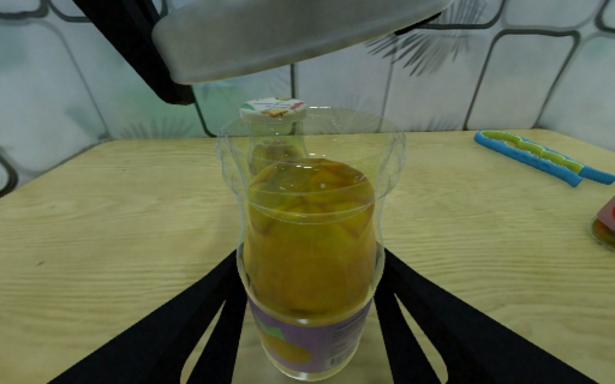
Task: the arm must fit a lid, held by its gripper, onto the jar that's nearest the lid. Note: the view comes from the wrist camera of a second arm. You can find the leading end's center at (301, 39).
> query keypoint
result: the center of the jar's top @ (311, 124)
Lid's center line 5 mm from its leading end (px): (296, 12)
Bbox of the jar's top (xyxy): [215, 103, 406, 167]
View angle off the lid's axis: 86 degrees
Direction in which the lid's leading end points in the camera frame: [0.23, 0.74, 0.63]
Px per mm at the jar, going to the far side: 1.1
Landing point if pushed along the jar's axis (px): (302, 127)
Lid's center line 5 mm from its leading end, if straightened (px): (301, 11)
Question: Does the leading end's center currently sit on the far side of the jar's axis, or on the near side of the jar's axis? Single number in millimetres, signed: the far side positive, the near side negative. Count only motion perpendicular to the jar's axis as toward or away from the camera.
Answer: -2.5
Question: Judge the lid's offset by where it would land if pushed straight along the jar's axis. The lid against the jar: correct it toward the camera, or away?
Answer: away
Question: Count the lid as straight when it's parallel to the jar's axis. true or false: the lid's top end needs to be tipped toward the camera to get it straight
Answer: false
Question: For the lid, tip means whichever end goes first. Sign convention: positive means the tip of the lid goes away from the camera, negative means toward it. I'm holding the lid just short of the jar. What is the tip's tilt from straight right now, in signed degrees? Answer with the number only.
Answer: 5
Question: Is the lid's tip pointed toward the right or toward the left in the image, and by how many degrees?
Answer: Toward the right, 13°
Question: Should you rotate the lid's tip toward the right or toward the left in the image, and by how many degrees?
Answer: Toward the left, 13°
